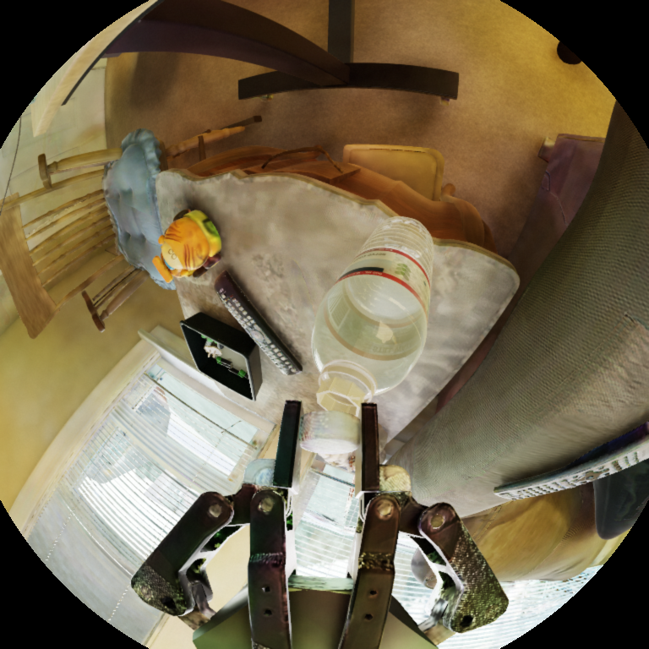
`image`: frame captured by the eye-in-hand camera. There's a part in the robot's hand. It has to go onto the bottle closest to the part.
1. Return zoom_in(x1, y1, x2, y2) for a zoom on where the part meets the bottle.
zoom_in(250, 360, 370, 480)
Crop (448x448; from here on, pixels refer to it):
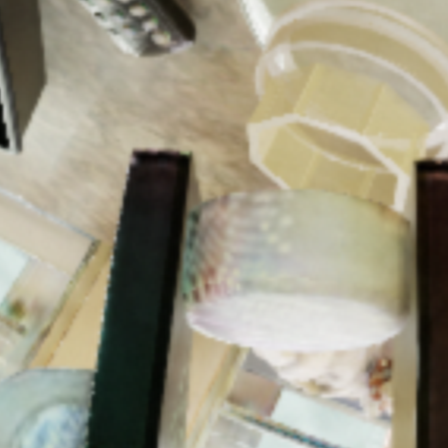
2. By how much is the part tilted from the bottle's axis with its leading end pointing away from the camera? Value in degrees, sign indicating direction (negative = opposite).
0
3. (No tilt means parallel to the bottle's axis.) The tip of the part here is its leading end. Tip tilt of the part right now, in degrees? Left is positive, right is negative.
+20°
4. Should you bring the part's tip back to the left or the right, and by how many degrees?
The right, 20°
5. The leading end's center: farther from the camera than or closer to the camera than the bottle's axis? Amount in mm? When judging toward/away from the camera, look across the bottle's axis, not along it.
farther, 0.9 mm
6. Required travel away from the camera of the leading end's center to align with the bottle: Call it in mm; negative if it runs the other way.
-0.9
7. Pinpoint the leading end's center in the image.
(297, 235)
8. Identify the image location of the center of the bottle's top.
(326, 169)
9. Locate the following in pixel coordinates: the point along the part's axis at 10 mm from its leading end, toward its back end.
(293, 317)
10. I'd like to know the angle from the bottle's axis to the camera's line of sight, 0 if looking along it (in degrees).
62°
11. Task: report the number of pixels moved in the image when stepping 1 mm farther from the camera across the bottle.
4.0
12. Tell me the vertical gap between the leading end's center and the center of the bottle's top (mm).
9.0 mm
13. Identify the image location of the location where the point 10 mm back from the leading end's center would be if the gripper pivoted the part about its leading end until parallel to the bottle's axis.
(262, 309)
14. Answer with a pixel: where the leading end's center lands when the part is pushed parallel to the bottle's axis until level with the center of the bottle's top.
(326, 173)
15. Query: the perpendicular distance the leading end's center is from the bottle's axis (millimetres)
0.9 mm
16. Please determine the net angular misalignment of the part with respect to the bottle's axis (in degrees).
20°
